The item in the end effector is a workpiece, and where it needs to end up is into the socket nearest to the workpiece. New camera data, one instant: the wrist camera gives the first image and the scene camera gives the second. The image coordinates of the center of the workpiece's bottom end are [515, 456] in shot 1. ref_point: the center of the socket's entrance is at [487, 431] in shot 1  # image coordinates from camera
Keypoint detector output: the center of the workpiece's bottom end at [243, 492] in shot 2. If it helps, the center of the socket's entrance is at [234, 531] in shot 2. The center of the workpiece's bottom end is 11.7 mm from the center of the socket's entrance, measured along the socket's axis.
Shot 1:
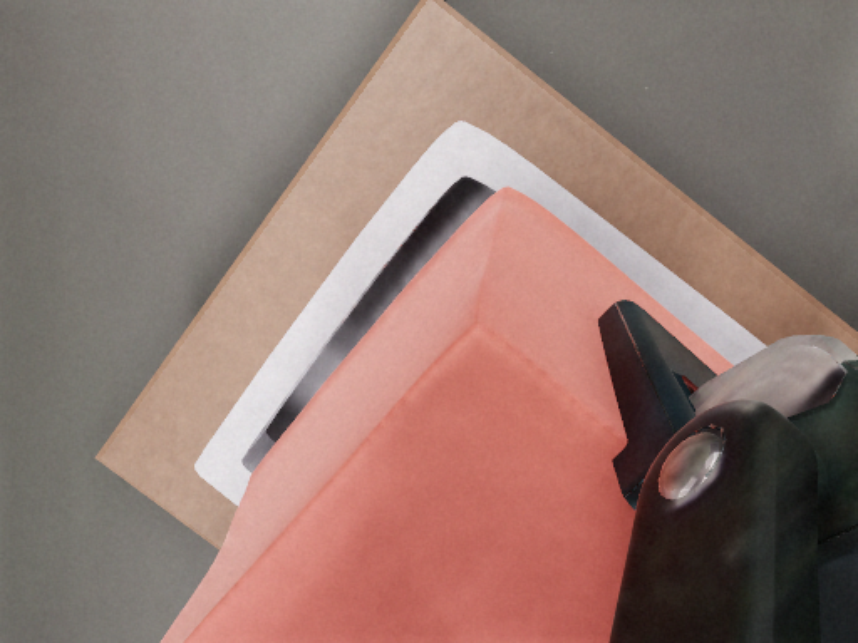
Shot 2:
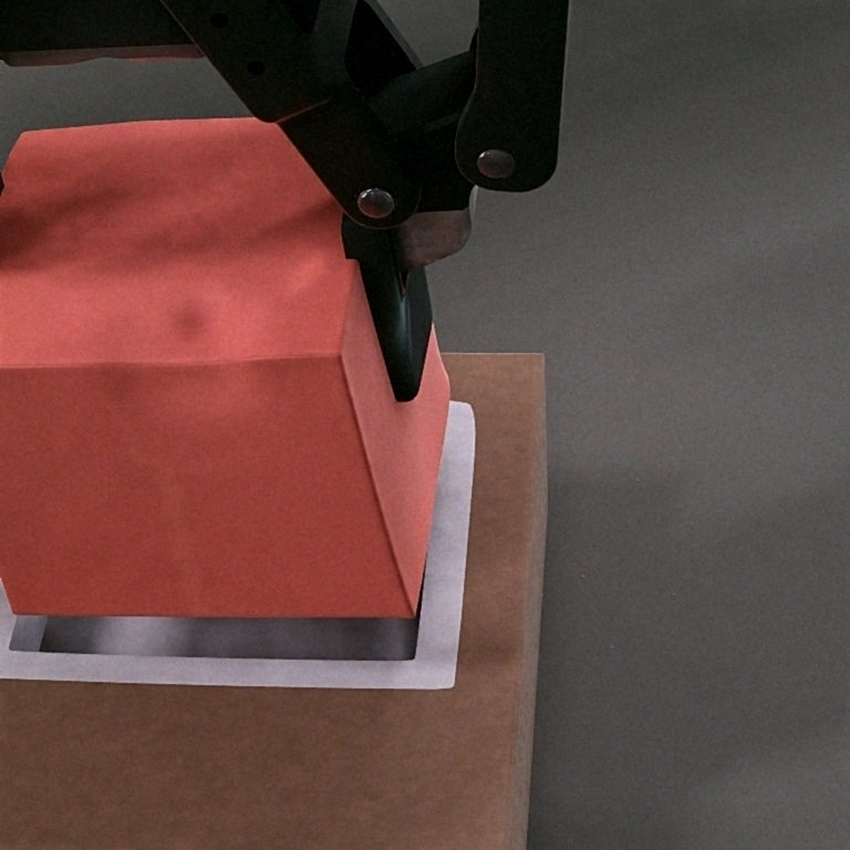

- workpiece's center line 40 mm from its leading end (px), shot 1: [509, 616]
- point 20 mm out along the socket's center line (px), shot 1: [483, 478]
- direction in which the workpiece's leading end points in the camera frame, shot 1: [0.11, -0.29, 0.95]
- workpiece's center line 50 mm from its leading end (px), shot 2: [189, 251]
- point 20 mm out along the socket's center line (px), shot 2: [223, 439]
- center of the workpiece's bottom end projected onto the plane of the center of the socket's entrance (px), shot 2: [249, 545]
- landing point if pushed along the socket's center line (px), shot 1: [515, 431]
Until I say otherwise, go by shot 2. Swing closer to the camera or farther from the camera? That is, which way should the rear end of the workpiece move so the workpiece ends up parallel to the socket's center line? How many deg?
farther, 1°
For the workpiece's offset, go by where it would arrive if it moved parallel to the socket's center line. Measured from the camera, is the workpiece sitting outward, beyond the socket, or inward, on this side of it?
Inward
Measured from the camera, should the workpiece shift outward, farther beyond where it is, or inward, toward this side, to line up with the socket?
Outward
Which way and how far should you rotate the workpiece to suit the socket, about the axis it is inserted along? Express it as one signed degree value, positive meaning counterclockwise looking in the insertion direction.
+3°
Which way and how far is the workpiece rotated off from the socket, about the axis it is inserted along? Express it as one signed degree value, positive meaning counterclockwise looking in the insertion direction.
-3°
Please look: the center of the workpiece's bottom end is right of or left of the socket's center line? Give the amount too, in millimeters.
right, 2.3 mm
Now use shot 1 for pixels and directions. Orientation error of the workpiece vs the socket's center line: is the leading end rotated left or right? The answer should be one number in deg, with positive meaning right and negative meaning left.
1
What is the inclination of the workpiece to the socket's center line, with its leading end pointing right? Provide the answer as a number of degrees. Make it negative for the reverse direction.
1
